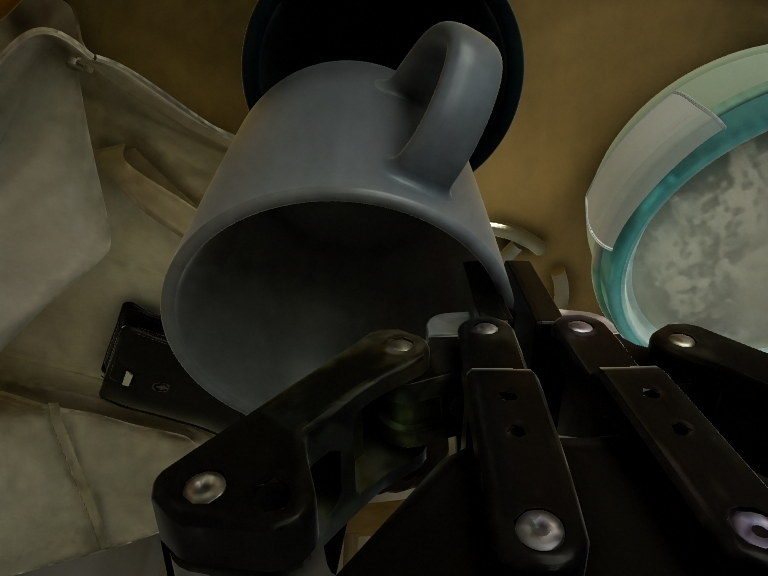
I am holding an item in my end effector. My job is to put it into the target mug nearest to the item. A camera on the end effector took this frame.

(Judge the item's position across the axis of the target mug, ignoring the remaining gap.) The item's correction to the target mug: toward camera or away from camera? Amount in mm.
Toward camera, 24.6 mm.

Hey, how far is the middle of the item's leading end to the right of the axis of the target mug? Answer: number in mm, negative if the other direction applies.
-9.3

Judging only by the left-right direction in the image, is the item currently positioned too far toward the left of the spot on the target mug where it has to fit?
Yes

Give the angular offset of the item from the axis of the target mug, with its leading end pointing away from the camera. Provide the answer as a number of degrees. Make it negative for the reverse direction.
-0.7

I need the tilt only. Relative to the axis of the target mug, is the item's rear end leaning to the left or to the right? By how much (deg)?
Right, 0.8°
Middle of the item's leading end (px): (351, 163)
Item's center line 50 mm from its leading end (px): (345, 253)
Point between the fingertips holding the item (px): (492, 293)
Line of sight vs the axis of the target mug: 24.0°
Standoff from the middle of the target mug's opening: 7.7 mm
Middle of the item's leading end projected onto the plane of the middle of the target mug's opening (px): (352, 152)
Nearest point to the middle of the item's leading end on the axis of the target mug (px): (382, 99)
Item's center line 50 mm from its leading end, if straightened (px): (343, 251)
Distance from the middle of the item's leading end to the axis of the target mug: 26.3 mm
